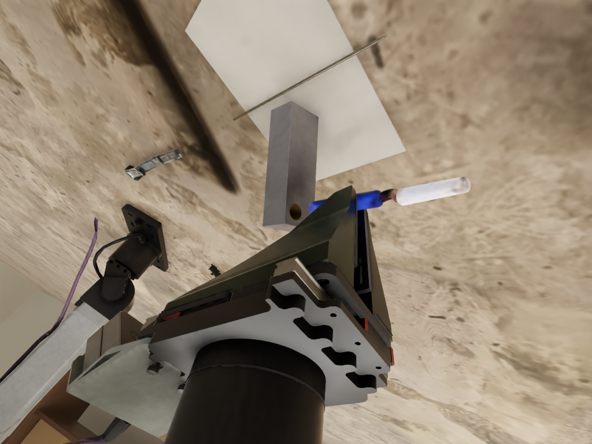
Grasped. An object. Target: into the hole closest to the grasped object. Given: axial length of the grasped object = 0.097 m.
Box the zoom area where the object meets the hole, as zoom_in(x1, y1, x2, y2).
zoom_in(240, 160, 340, 260)
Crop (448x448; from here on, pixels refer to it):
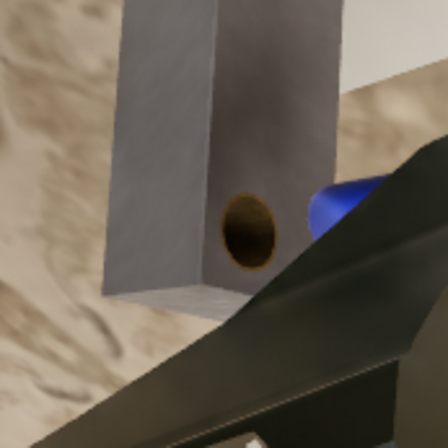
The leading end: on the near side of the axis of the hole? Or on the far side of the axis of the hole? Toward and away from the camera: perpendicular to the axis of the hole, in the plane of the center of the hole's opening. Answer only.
Far side
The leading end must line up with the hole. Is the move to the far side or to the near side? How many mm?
Near side, 2.7 mm
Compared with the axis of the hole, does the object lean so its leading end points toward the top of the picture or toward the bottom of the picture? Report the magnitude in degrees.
Down, 1 degree
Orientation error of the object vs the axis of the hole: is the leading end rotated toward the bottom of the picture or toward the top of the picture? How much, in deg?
Down, 1 degree
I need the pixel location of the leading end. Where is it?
[321, 220]
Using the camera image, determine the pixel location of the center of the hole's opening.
[249, 232]
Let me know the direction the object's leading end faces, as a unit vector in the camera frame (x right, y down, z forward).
[-0.72, 0.11, 0.69]
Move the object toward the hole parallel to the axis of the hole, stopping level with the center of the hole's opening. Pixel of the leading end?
[261, 229]
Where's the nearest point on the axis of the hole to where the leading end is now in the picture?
[309, 223]
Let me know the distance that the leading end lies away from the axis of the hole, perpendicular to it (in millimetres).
2.8 mm
